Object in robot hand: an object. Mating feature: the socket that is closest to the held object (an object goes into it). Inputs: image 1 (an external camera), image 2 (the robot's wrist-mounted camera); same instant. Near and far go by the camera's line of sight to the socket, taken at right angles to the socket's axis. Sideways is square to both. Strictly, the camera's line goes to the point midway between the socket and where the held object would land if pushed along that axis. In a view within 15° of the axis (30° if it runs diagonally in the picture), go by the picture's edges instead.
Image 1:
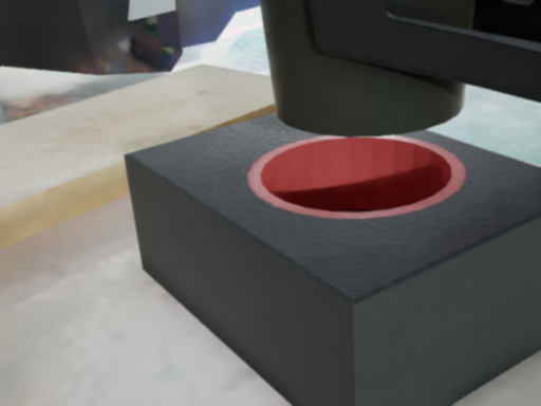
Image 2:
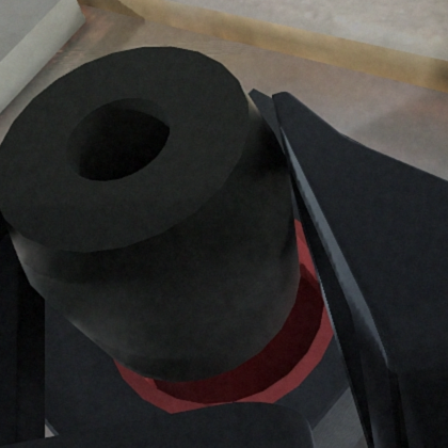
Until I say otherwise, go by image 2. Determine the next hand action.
Move the object 3 mm to the right and 3 mm away from the viewer. Then slide it straight in.
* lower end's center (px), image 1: (368, 105)
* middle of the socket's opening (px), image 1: (354, 170)
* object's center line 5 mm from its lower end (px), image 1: (367, 86)
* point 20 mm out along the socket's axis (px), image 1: (353, 99)
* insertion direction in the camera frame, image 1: [0.07, 0.90, 0.43]
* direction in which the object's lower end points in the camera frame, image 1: [0.08, 0.90, 0.42]
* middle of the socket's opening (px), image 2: (218, 299)
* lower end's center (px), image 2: (191, 277)
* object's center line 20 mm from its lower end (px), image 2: (164, 226)
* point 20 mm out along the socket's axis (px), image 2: (197, 258)
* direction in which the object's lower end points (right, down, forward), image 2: [0.24, 0.57, 0.79]
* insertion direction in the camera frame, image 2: [0.25, 0.56, 0.79]
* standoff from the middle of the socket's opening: 19 mm
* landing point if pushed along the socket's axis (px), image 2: (211, 314)
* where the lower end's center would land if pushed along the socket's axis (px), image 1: (368, 172)
